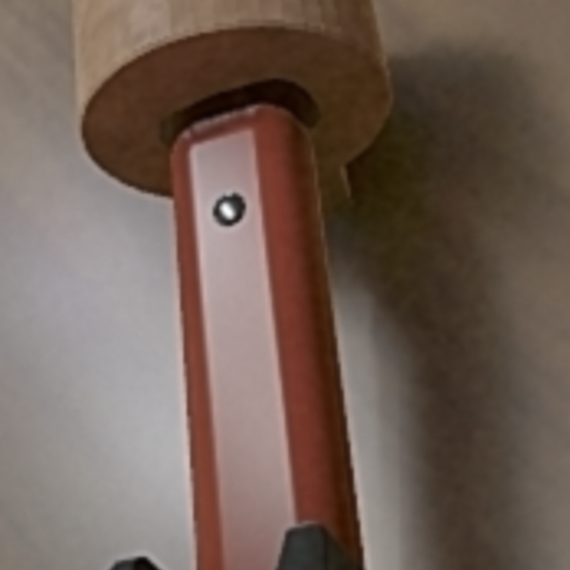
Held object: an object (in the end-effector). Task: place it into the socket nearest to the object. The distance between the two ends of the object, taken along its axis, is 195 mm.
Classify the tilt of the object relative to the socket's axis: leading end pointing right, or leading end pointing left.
right

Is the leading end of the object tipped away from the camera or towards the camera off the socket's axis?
towards

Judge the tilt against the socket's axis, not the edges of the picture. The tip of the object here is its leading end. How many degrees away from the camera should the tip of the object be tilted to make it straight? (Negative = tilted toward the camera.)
7°
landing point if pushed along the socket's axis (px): (238, 112)
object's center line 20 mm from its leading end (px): (253, 272)
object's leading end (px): (239, 119)
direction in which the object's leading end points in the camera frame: [-0.12, -0.88, 0.46]
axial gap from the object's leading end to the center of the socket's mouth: 1 mm
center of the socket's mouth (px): (238, 122)
